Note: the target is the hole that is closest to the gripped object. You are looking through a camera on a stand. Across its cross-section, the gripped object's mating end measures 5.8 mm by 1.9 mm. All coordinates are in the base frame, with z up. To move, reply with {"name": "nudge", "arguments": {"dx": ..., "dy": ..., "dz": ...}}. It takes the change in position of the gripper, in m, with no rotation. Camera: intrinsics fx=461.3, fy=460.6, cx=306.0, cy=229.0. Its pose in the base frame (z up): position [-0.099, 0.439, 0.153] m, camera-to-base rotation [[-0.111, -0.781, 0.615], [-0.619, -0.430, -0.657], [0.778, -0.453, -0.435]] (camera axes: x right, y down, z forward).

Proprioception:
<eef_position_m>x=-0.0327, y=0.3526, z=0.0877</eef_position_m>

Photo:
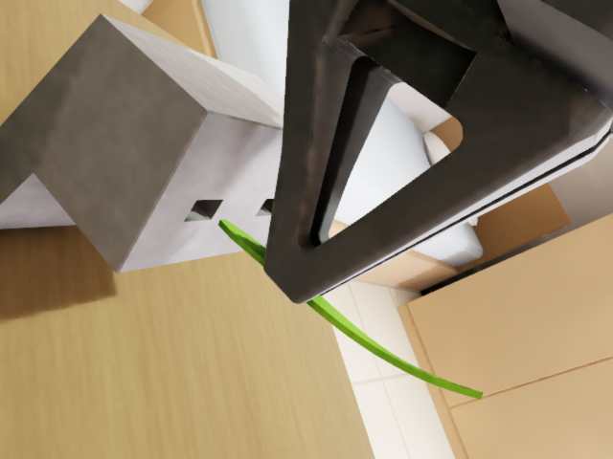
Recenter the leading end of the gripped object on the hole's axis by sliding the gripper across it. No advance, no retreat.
{"name": "nudge", "arguments": {"dx": -0.0023, "dy": 0.0047, "dz": 0.0013}}
